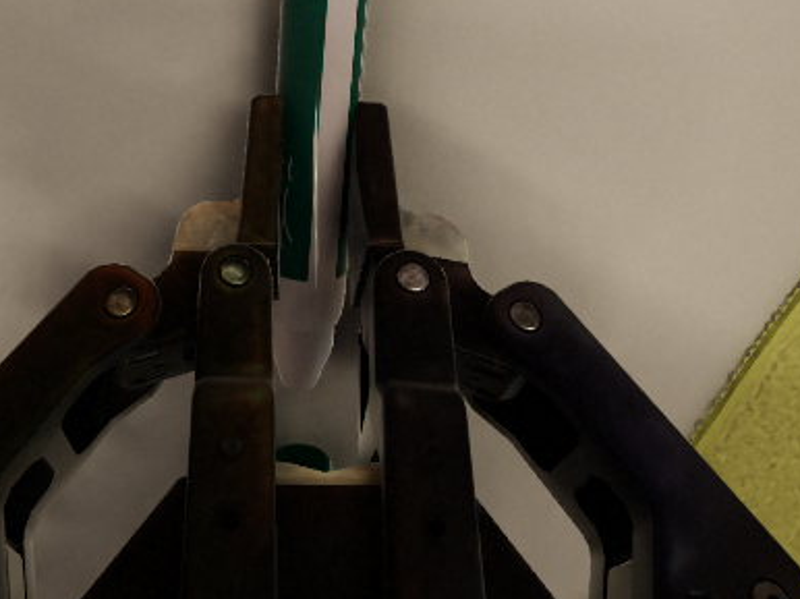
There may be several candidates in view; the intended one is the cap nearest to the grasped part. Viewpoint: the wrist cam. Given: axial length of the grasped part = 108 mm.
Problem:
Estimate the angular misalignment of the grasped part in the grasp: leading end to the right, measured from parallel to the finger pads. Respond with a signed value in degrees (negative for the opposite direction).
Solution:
0

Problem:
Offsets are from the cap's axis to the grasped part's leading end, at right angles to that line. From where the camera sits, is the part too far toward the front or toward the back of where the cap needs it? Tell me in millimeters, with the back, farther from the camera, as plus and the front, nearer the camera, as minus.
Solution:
-1.6 mm

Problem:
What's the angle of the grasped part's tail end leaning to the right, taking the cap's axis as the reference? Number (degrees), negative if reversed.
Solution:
3

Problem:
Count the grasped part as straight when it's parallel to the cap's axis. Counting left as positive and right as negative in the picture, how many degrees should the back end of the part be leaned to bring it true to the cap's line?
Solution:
3°

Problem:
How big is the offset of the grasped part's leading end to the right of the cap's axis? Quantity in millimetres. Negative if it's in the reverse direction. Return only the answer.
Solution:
0.1

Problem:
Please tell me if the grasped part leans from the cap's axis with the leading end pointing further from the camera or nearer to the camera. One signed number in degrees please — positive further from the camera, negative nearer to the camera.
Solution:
1

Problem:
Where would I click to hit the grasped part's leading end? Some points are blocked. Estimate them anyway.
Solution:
(298, 381)

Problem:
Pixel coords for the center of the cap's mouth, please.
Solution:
(297, 463)

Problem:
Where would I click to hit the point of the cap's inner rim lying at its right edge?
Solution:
(328, 463)

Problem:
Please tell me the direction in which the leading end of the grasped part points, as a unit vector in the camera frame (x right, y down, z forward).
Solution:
[-0.06, 0.97, 0.24]

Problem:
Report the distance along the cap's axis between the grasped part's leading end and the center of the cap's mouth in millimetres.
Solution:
22.5 mm

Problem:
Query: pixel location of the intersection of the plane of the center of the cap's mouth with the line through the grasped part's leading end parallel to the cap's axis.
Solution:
(298, 467)
